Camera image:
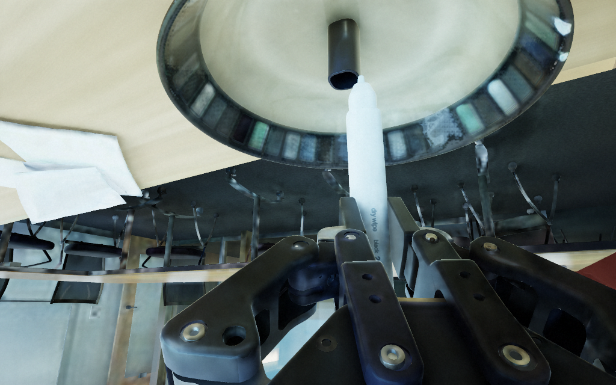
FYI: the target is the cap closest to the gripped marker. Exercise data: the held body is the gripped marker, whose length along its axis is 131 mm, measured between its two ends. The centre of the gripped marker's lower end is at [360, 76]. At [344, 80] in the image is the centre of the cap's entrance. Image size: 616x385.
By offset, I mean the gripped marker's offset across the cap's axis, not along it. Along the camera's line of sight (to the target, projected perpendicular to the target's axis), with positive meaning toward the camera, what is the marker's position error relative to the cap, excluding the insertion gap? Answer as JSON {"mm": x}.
{"mm": 3.6}

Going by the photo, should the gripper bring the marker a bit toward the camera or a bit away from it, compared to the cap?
A bit away from the camera, 3.6 mm.
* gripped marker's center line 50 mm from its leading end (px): [365, 159]

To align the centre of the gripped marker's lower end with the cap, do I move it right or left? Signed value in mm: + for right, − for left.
-9.0

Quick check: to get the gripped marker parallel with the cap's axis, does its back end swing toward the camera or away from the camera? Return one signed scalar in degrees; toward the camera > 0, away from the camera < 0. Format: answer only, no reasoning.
-1

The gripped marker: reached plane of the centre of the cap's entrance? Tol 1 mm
yes

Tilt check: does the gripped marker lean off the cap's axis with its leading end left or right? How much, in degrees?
left, 1°
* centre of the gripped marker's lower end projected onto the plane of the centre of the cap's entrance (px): [360, 75]
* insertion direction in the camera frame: [0.01, -0.96, 0.30]
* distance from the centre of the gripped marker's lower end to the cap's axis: 9.7 mm
